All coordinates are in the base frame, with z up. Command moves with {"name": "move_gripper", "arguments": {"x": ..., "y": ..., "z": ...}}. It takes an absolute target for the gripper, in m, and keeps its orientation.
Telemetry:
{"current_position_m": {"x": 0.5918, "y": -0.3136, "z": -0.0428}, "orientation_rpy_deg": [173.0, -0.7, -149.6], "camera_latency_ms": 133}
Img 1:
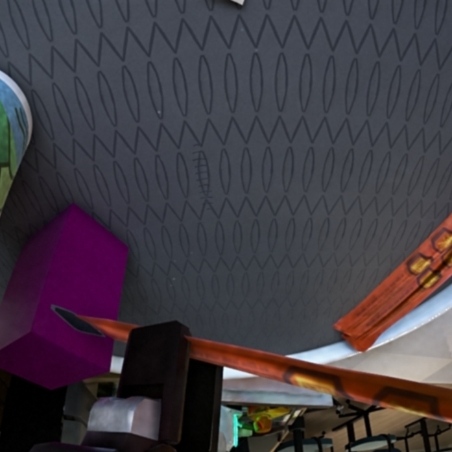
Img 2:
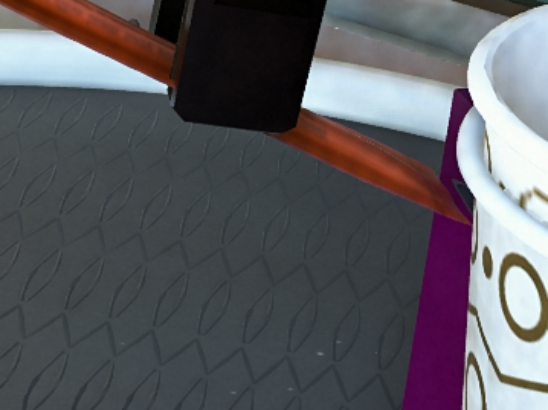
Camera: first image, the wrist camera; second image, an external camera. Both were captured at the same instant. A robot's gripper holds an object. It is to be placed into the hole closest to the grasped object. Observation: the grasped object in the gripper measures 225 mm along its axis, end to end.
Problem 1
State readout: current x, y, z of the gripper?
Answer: {"x": 0.5918, "y": -0.3136, "z": -0.0428}
